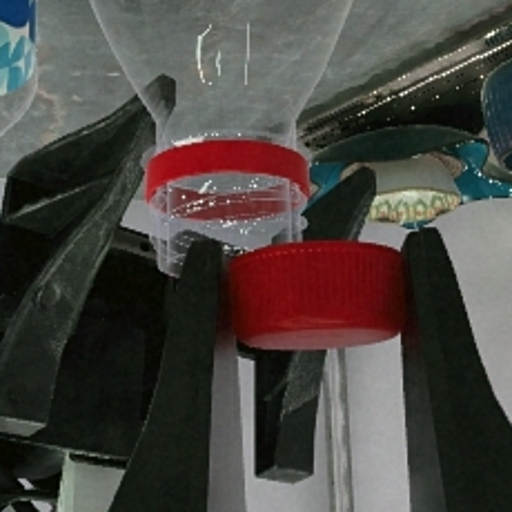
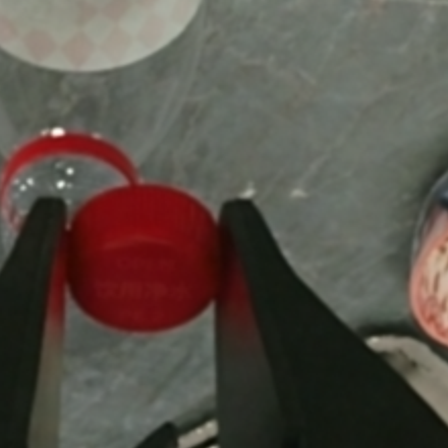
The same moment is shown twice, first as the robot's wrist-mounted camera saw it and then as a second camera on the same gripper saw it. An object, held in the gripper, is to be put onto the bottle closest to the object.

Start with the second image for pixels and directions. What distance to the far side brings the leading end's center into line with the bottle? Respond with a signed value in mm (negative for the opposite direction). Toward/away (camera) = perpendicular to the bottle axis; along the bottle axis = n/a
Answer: 3.3
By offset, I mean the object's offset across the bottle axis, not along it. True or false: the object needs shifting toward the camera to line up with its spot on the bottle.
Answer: False
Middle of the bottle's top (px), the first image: (230, 265)
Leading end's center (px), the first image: (316, 262)
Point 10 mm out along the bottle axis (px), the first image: (232, 324)
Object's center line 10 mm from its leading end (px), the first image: (319, 323)
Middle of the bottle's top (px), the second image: (66, 246)
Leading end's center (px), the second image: (143, 239)
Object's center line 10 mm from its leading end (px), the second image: (143, 278)
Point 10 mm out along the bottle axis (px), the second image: (64, 285)
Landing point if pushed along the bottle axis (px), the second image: (143, 235)
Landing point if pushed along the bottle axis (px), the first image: (316, 255)
